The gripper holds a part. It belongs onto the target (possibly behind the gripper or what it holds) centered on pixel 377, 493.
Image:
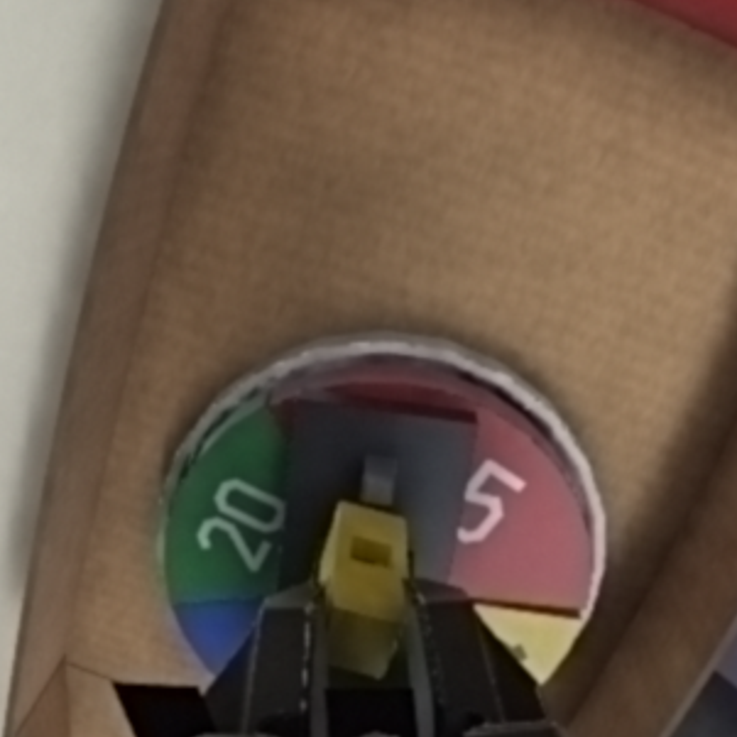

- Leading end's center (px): [363, 537]
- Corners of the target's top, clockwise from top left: [365, 478], [392, 482], [388, 507], [361, 503]
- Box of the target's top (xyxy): [361, 478, 392, 507]
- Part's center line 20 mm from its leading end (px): [361, 587]
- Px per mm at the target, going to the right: 4.8
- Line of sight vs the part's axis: 28°
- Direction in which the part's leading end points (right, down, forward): [0.09, -0.35, 0.93]
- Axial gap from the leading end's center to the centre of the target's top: 2.9 mm
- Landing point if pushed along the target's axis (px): [363, 531]
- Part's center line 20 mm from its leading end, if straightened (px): [357, 587]
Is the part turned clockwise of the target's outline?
Yes.
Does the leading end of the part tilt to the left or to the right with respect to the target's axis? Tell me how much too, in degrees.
2° left
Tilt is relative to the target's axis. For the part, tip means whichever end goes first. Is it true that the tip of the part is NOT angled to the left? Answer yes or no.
no
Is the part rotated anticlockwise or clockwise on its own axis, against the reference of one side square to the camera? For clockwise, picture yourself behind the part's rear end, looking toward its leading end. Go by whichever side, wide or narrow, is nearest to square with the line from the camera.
Clockwise
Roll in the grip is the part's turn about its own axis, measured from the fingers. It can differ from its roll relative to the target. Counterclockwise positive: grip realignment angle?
+19°
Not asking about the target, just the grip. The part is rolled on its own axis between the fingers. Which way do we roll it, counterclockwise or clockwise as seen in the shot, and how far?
Counterclockwise, 19°
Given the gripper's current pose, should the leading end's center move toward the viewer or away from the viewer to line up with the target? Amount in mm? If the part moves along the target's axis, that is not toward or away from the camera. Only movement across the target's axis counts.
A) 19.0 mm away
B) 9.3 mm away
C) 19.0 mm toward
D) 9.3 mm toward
D
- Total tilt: 2°
